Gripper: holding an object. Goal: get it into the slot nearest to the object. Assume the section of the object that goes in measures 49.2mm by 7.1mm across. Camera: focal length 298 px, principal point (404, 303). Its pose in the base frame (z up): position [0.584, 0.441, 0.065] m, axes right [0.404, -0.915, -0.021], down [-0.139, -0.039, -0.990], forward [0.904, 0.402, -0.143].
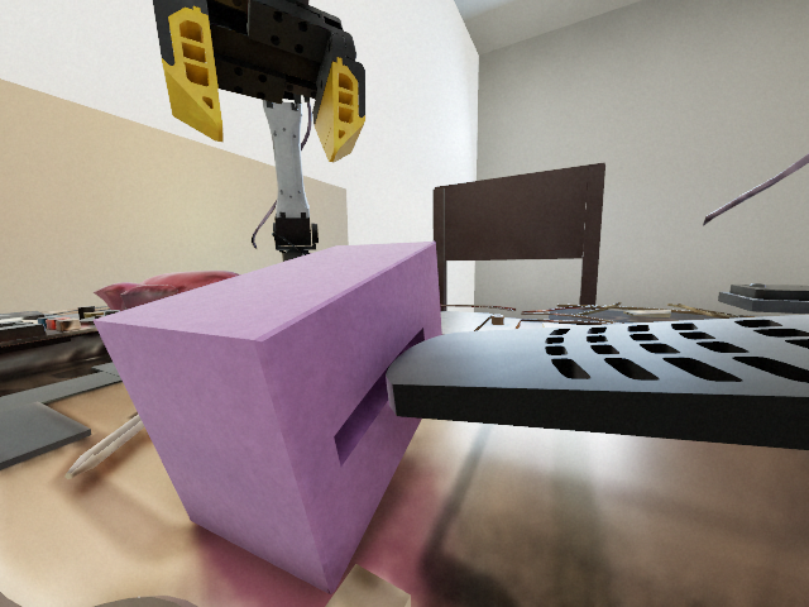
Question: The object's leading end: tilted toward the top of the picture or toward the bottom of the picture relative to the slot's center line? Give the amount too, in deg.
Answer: 7 deg down
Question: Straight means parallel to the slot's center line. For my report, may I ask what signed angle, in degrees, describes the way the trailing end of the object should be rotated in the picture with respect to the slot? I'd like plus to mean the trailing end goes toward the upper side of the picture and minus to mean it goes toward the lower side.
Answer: -7°
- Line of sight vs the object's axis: 65 deg
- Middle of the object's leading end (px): (410, 361)
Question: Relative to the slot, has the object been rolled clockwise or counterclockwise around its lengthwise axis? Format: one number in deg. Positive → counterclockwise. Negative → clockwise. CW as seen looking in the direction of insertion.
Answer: -13
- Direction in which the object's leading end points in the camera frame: [-0.90, 0.09, 0.43]
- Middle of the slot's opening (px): (392, 377)
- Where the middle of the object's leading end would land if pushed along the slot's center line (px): (399, 360)
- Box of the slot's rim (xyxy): [333, 329, 425, 459]
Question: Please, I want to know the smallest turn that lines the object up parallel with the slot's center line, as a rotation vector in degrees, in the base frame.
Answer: [8, 0, 1]
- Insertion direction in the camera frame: [-0.91, -0.04, 0.40]
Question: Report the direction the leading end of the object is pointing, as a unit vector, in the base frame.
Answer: [0.01, 0.99, -0.13]
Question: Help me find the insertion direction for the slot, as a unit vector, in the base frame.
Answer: [0.00, 1.00, 0.00]
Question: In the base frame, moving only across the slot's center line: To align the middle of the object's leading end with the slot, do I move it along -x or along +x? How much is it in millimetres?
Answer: 5 mm -x
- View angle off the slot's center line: 65 deg
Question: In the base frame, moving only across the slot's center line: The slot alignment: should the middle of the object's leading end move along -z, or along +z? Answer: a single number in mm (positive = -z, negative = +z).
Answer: 3
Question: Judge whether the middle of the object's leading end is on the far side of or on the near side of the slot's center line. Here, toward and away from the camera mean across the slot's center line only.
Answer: Far side
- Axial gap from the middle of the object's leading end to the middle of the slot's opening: 3 mm
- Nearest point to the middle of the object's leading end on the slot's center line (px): (403, 379)
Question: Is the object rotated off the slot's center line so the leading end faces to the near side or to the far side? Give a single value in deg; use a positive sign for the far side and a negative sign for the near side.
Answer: 4
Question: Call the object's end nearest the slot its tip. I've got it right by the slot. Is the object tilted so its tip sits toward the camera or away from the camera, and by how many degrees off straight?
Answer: Tip away from the camera, 4°
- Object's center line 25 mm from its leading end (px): (505, 360)
